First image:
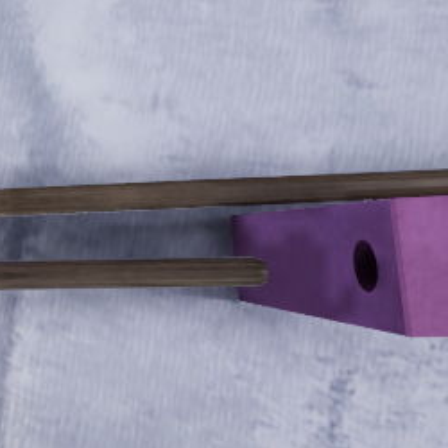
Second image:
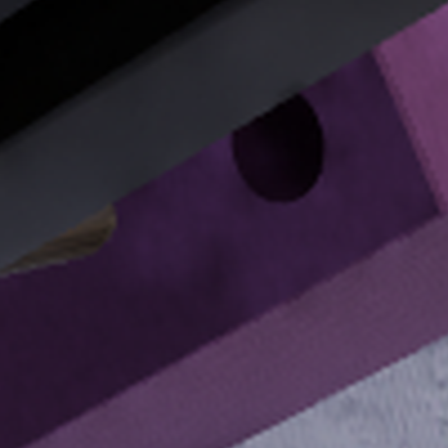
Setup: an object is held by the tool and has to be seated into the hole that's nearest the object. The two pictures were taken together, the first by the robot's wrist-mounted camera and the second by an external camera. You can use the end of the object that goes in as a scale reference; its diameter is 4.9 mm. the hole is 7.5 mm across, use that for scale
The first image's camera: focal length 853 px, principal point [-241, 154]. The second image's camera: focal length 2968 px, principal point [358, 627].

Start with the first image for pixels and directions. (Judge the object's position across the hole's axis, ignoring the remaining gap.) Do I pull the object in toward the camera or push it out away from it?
Pull it in toward the camera, 6 mm.
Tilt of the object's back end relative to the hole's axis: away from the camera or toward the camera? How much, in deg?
6.2° away
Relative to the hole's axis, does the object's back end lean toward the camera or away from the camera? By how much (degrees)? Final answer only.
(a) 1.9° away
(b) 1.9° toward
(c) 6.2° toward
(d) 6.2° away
d
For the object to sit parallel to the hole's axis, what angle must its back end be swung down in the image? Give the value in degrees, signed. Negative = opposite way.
1.1
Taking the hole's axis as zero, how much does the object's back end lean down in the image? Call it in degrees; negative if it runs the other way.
-1.1
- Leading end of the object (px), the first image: [265, 271]
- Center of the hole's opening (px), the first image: [365, 265]
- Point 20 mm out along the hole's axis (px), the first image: [213, 270]
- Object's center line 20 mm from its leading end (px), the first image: [125, 273]
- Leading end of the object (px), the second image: [98, 215]
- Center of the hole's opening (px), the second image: [277, 143]
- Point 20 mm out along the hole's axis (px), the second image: [62, 181]
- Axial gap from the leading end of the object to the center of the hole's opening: 11 mm
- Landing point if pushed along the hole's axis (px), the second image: [213, 193]
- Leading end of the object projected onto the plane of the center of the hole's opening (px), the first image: [346, 268]
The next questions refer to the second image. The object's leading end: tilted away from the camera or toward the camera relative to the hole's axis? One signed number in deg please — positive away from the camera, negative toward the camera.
-6.2
